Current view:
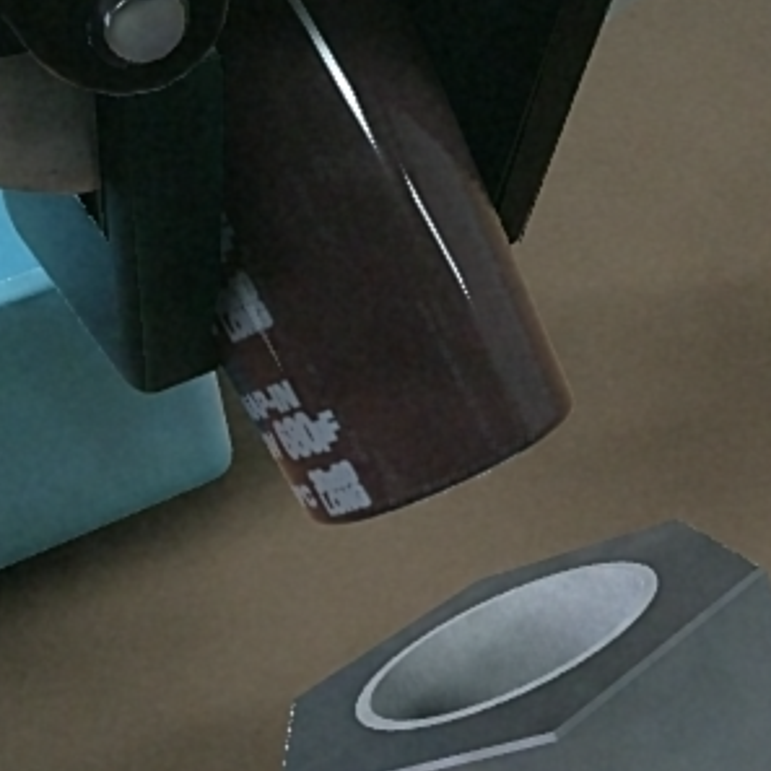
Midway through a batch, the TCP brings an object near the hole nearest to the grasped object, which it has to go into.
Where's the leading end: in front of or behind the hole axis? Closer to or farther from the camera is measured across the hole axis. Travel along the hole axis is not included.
Behind
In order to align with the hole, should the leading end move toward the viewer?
Yes
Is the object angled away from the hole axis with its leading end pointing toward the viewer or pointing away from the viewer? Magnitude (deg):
1 degree away
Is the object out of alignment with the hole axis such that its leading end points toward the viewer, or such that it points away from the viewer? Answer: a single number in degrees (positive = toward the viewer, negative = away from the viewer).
-1
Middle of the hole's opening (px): (506, 638)
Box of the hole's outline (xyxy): [369, 568, 643, 720]
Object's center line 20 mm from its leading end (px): (348, 265)
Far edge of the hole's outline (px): (490, 602)
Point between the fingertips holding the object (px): (266, 228)
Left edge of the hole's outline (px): (369, 703)
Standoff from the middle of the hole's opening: 18 mm
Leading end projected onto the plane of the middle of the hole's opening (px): (524, 621)
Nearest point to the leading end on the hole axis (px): (426, 478)
